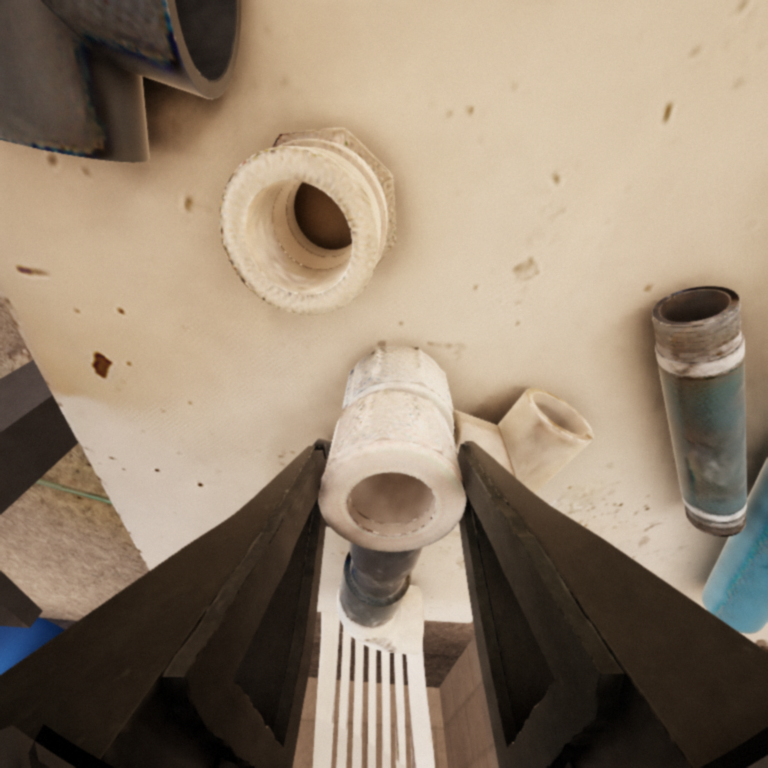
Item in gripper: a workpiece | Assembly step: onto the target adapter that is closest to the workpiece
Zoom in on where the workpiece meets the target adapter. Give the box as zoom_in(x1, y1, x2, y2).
zoom_in(290, 360, 510, 580)
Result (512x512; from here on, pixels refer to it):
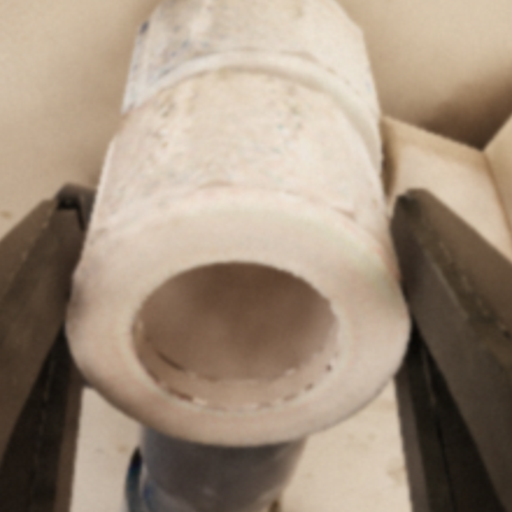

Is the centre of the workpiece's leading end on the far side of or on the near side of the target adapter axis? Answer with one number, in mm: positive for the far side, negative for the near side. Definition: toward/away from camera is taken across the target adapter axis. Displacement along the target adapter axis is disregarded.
0.4

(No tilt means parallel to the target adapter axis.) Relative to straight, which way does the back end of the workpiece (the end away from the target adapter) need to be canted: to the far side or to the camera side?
Far side

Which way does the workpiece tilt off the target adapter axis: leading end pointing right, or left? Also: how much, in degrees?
0°
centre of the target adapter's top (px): (249, 170)
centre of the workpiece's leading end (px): (237, 187)
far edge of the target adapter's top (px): (249, 260)
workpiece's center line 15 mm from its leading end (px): (237, 263)
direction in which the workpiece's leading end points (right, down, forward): [0.02, -0.48, 0.88]
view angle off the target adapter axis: 43°
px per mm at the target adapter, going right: 7.0
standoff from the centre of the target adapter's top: 3.0 mm
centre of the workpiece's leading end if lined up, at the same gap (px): (249, 185)
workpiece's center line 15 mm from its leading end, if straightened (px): (237, 271)
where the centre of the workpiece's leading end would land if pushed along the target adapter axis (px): (237, 172)
